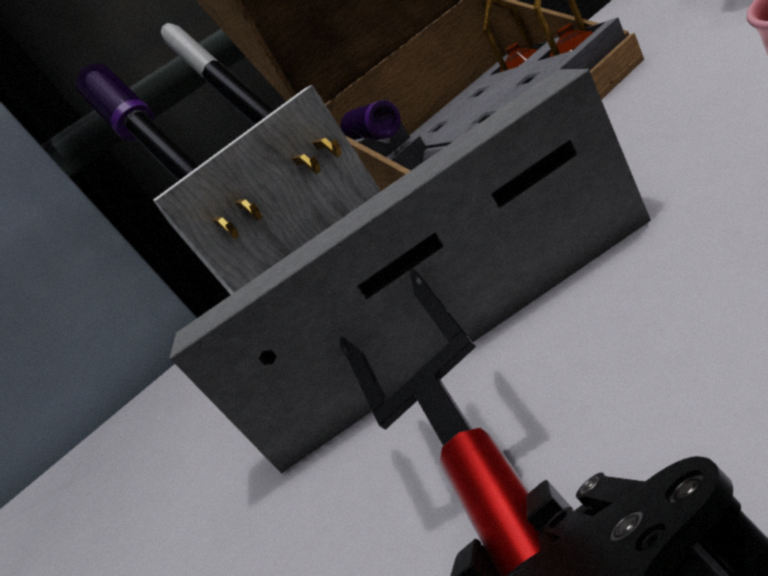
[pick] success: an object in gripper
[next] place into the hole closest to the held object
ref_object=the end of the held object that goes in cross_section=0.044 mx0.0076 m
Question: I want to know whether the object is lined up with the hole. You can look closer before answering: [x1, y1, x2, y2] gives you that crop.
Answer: [150, 126, 600, 576]
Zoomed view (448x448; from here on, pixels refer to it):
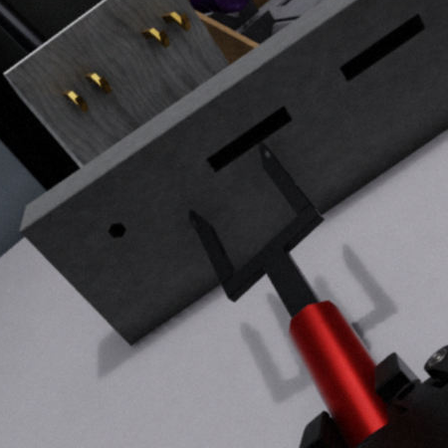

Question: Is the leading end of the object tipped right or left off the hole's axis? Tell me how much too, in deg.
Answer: Left, 7 deg

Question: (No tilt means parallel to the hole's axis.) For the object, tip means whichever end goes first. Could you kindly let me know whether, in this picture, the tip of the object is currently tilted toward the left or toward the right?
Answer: The tip is tilted toward the left.

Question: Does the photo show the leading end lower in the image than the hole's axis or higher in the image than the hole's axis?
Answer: Lower

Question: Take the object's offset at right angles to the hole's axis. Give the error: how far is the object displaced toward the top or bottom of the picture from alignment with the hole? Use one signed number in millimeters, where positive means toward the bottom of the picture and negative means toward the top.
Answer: +6.9 mm

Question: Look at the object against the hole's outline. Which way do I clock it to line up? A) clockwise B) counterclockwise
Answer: A

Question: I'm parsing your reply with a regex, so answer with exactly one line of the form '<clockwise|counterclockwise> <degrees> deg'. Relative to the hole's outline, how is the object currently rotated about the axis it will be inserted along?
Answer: counterclockwise 12 deg

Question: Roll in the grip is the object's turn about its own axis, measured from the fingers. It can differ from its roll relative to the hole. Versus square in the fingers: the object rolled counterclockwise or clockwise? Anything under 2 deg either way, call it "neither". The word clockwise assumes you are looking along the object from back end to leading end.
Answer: neither

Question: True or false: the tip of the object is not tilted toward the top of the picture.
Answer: False

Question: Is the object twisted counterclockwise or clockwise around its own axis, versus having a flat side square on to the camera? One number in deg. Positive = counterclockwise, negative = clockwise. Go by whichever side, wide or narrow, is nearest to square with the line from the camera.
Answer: 16
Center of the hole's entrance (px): (249, 139)
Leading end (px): (227, 179)
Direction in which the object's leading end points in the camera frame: [-0.33, -0.50, 0.80]
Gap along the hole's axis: 30.2 mm
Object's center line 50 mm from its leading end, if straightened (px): (257, 233)
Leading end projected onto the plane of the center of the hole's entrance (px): (213, 155)
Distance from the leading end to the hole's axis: 18.9 mm
